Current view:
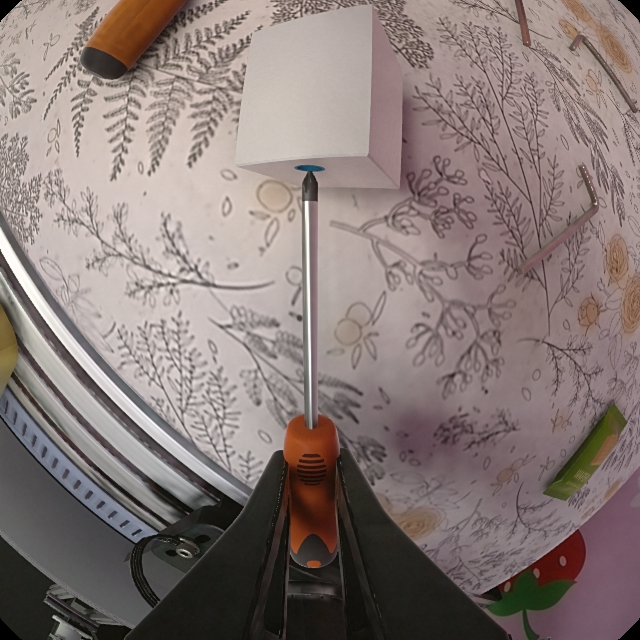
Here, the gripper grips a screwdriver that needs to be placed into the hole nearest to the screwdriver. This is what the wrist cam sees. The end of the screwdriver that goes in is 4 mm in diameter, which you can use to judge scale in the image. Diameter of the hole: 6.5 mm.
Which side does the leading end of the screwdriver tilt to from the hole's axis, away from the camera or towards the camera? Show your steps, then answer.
If it were straight, the screwdriver would be seen about 77° from end-on
It's seen about 79° from end-on
Its tail end leans 79 - 77 = 2° away from the camera, so its leading end points towards the camera
Answer: towards

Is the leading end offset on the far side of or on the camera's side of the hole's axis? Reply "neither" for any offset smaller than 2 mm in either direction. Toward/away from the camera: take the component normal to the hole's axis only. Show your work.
Leading end at [310, 171], hole at [309, 168]
Gap along the axis ≈ 1.5 mm
Pushed straight in, it lands at [310, 165]
Its miss has a component of 3.0 px towards the camera
Scale that way ≈ 0.9 px/mm
Offset = 3.0 / 0.9 = 3.3 mm
Answer: camera's side

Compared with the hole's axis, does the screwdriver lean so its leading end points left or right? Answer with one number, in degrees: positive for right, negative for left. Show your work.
Leading end at [310, 171]
50 mm back along its center line: [310, 362]
If it were straight, that would be at [299, 364]
The difference has a component of 10.4 px right
At about 3.68 px/mm, that's 10.4 / 3.68 = 2.8 mm
Its tail end leans asin(2.8 / 50) = 3° that way, so its leading end points left
Answer: -3
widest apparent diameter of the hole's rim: 26 px
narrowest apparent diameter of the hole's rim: 6 px
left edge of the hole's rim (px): [296, 167]
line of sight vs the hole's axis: 77°
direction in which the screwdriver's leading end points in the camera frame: [0.01, -0.95, -0.30]
